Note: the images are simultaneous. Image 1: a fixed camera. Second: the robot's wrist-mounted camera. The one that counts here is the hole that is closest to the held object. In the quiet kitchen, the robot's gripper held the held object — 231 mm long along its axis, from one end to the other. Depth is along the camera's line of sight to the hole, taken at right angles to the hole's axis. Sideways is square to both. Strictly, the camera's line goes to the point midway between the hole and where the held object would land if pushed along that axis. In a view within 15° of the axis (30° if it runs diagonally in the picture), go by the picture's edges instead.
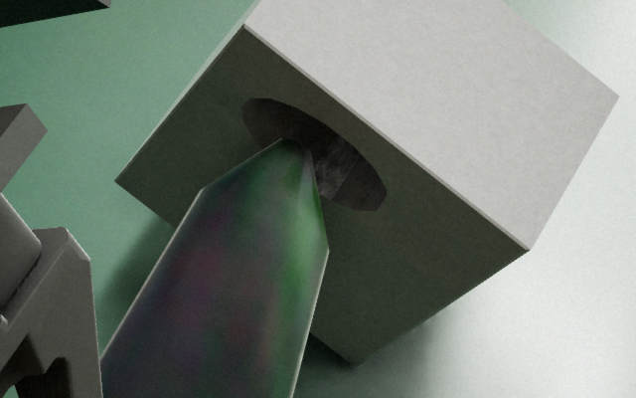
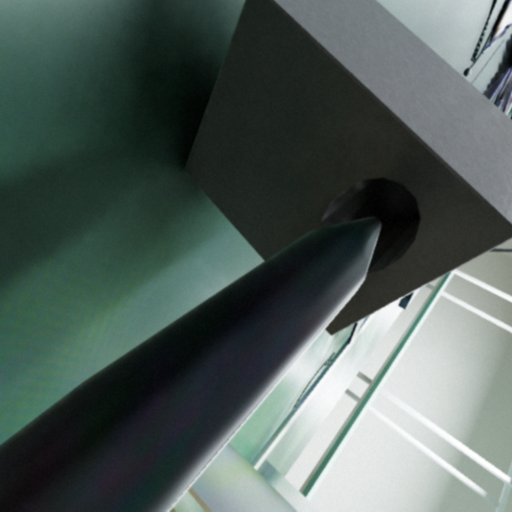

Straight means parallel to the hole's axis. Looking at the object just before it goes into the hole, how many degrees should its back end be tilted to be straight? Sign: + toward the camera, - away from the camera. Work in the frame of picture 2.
+11°
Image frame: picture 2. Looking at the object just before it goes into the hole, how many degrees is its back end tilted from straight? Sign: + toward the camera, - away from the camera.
-11°
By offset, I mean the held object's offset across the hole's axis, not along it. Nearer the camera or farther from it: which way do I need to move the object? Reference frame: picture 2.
Farther from it.
